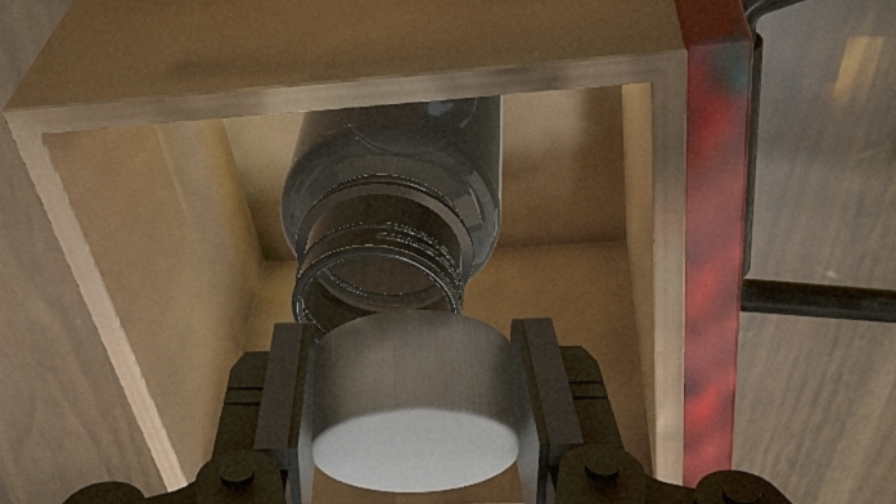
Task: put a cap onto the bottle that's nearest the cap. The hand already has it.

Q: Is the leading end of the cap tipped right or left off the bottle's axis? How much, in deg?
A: 7° left

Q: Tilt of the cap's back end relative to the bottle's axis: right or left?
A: Right

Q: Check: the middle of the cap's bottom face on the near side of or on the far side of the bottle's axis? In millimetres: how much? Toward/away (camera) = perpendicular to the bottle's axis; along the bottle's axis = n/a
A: 0.7 mm to the near side

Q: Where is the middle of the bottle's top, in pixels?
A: (375, 315)

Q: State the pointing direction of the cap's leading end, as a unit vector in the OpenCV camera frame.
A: [-0.02, -0.83, 0.56]

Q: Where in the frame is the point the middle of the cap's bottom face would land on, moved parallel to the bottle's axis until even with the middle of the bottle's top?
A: (416, 318)

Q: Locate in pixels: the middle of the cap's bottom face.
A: (412, 359)

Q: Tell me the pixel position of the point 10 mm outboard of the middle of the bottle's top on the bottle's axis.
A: (370, 353)

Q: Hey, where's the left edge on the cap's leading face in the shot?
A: (311, 358)

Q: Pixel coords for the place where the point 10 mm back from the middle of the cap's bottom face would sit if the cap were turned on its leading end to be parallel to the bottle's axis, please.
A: (408, 400)

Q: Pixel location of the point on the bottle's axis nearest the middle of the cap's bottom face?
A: (369, 356)

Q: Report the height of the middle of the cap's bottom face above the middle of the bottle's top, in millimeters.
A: 10.9

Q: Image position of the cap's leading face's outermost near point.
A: (424, 309)

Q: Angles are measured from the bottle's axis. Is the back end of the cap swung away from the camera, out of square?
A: Yes

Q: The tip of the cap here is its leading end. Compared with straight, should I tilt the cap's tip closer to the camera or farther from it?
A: Farther from the camera.

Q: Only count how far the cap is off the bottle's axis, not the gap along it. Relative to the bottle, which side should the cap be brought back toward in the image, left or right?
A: Left

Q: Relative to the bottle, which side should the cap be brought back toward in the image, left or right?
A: Left
